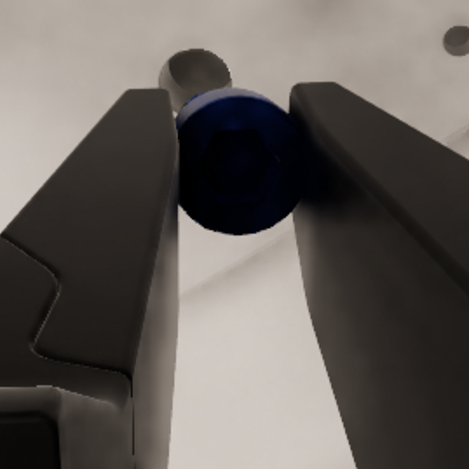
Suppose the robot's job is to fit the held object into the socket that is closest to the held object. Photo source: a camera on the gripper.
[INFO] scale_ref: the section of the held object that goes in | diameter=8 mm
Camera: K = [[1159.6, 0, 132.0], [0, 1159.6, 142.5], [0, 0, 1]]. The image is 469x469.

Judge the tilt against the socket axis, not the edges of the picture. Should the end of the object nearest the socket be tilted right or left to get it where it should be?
right
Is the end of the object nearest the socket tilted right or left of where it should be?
left
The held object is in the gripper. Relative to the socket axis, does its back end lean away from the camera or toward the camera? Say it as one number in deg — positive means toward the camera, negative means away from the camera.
+15
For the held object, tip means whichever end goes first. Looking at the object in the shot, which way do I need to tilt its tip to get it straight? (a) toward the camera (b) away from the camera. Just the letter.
a
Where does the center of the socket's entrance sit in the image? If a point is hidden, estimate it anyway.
[195, 84]
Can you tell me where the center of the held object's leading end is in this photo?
[210, 127]
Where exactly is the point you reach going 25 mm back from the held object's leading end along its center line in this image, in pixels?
[235, 161]
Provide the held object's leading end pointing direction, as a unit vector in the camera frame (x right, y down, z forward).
[-0.02, -0.14, 0.99]
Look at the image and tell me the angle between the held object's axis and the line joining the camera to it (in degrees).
9°
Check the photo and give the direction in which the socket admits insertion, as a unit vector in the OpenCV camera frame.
[0.14, -0.35, 0.93]
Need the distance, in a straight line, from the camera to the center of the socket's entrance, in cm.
14.4 cm
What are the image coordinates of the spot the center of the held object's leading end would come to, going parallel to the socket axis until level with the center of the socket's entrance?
[219, 87]
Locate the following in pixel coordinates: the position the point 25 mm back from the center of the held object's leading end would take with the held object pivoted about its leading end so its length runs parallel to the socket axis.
[189, 218]
